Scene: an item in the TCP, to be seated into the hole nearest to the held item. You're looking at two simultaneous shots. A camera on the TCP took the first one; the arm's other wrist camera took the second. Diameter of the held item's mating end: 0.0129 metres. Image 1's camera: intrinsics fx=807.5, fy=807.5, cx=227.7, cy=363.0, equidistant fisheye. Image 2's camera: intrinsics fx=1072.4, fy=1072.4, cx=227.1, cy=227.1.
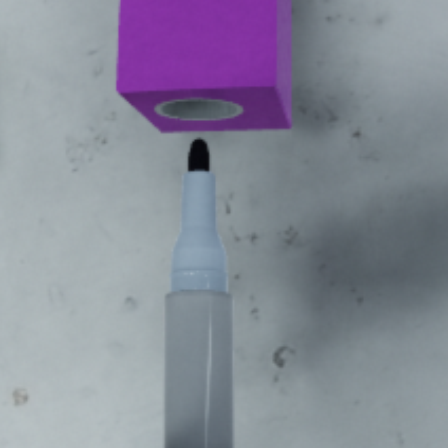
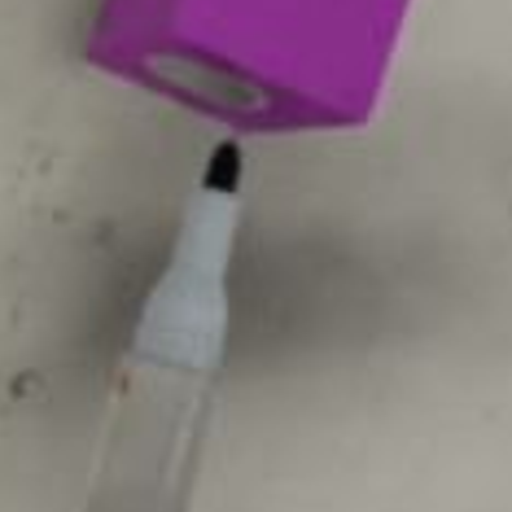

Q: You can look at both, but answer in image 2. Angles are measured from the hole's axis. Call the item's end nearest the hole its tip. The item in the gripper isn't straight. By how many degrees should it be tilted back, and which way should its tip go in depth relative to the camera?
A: 6°, tip toward the camera
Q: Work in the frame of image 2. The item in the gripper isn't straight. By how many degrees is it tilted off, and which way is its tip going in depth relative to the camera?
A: 6°, tip away from the camera
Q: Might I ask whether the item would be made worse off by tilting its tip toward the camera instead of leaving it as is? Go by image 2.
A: No
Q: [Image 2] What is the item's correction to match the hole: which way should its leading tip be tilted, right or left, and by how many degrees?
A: Right, 5 degrees
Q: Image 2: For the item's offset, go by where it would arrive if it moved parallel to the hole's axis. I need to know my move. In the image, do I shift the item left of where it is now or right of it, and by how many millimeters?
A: Left of it, 6.0 mm
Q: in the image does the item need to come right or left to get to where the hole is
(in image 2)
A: left
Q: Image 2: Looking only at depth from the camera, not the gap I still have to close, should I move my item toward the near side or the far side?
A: Toward the far side.
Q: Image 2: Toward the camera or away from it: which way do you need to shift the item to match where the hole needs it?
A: Away
